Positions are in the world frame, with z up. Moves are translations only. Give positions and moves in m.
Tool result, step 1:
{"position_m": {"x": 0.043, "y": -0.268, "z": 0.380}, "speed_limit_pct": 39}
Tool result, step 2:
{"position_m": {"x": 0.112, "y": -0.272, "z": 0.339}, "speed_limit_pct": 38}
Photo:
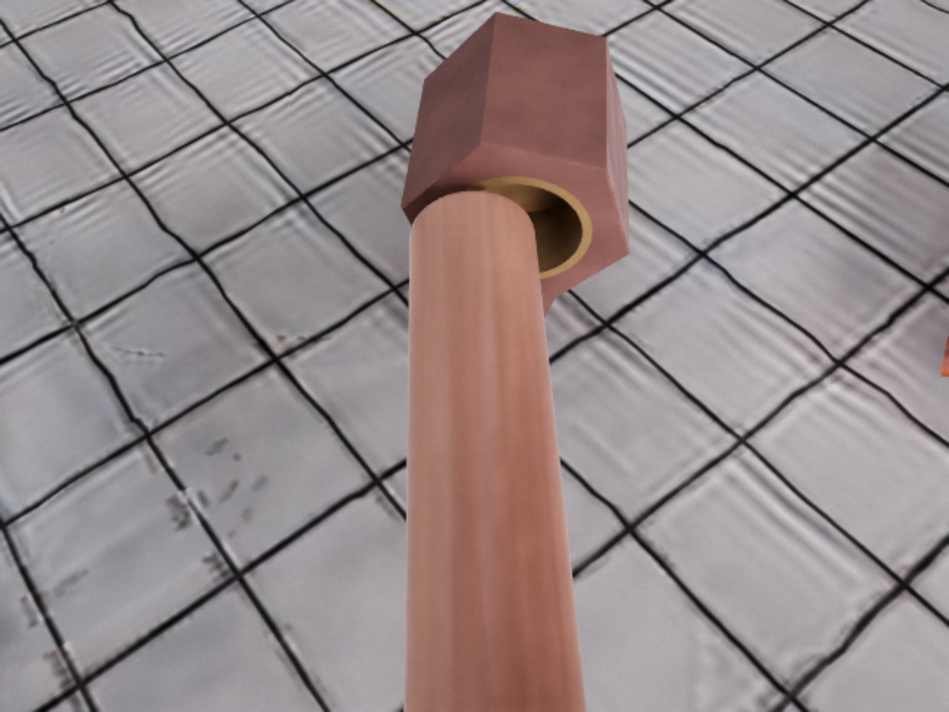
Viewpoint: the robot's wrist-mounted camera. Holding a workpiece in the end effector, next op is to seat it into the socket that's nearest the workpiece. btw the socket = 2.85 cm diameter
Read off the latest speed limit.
38%

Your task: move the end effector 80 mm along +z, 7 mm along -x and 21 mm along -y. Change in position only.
{"x": -0.007, "y": -0.021, "z": 0.080}
